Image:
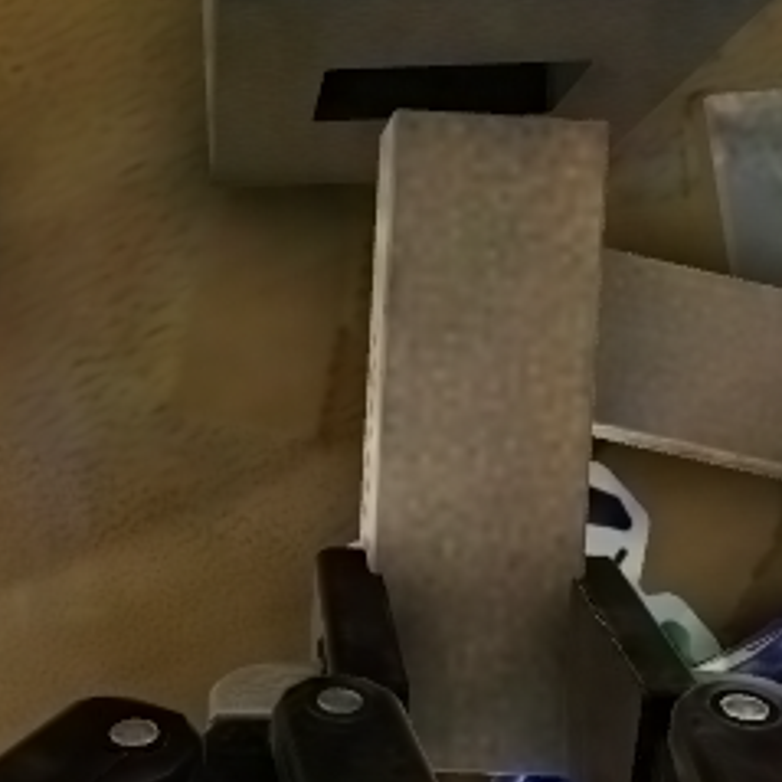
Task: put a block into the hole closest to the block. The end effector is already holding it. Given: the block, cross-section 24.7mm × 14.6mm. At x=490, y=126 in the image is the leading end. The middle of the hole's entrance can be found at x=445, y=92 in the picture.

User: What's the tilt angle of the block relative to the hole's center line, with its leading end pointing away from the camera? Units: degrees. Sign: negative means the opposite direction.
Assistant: -3
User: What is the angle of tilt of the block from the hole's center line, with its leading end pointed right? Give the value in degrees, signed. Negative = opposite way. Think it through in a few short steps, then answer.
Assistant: Leading end at x=490, y=126
50 mm back along its center line: x=468, y=548
If it were straight, that would be at x=515, y=549
The difference has a component of 46.8 px left
At about 8.56 px/mm, that's 46.8 / 8.56 = 5.5 mm
Its tail end leans asin(5.5 / 50) = 6° that way, so its leading end points right
Answer: 6
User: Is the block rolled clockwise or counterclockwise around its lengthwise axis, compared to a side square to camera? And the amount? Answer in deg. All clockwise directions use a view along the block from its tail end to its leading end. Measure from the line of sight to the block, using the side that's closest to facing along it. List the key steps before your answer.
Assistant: Across its leading end, its midline runs from x=386, y=121 to x=594, y=132
Square to the camera, that would run from x=386, y=125 to x=597, y=128
So it's rolled about 10° clockwise
Answer: 10° clockwise
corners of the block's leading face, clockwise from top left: x=393, y=107, x=611, y=119, x=578, y=144, x=380, y=133
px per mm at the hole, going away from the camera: 2.5
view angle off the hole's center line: 73°
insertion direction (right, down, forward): [-0.05, -1.00, 0.04]
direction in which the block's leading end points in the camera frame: [0.05, -1.00, -0.04]
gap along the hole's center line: 4.7 mm
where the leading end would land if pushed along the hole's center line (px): x=488, y=87
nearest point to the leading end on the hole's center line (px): x=447, y=131
